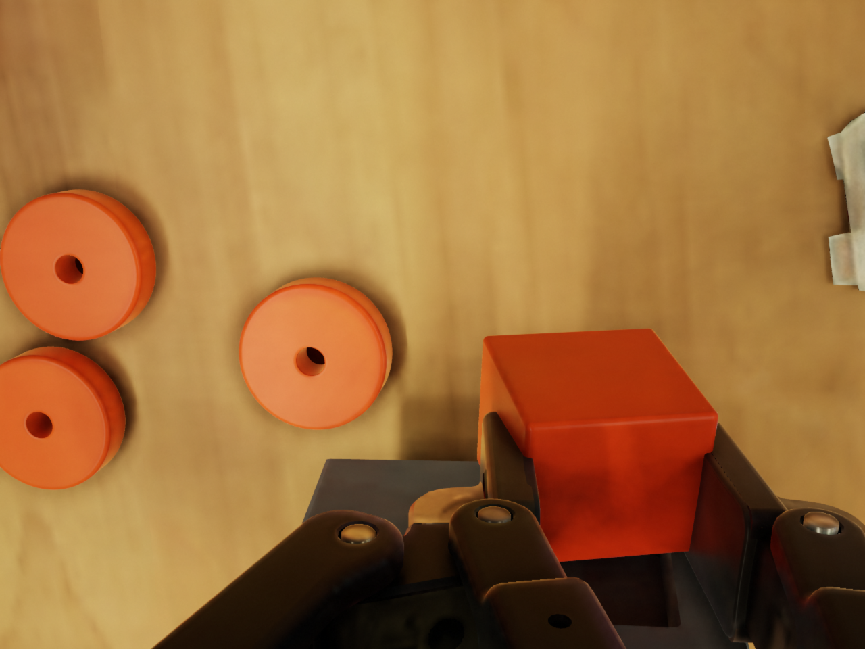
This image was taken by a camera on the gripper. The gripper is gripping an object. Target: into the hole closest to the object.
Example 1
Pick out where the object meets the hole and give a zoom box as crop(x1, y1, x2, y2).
crop(410, 229, 830, 649)
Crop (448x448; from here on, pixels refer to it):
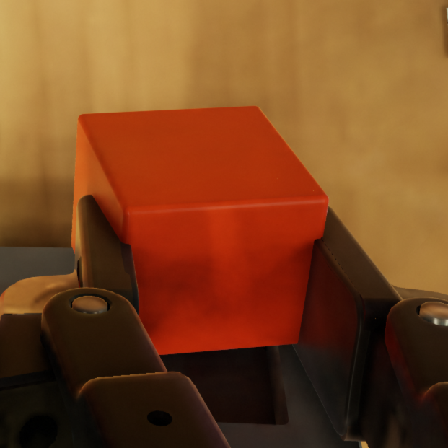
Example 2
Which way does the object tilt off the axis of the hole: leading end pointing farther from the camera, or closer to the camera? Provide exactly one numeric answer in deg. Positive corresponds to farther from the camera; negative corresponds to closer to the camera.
-1
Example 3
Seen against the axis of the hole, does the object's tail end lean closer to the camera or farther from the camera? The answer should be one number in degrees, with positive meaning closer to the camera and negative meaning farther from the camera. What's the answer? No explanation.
-1
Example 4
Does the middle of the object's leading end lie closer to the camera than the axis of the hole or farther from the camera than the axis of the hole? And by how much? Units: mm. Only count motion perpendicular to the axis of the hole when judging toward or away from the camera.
farther, 4 mm
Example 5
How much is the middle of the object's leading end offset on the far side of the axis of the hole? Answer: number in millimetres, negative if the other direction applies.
+4
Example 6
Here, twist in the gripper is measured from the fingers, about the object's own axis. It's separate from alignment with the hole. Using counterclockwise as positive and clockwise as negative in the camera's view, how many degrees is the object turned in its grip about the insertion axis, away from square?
+9°
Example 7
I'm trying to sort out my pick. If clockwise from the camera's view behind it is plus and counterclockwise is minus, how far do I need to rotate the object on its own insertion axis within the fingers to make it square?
9°
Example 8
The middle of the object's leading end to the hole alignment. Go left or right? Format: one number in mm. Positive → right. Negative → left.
-1
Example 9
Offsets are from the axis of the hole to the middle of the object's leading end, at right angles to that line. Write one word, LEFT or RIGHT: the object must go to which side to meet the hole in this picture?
LEFT
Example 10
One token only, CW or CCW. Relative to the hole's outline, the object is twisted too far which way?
CCW
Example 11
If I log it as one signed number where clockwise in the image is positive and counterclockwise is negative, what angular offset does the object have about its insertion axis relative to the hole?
-15°
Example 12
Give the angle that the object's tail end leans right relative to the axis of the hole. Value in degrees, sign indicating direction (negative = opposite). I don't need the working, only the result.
+5
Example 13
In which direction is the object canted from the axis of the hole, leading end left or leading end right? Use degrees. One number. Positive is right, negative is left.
-5
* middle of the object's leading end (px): [181, 291]
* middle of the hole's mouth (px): [176, 347]
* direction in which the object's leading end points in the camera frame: [-0.02, 0.90, 0.43]
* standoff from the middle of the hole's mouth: 9 mm
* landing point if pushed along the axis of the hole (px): [180, 333]
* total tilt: 5 degrees
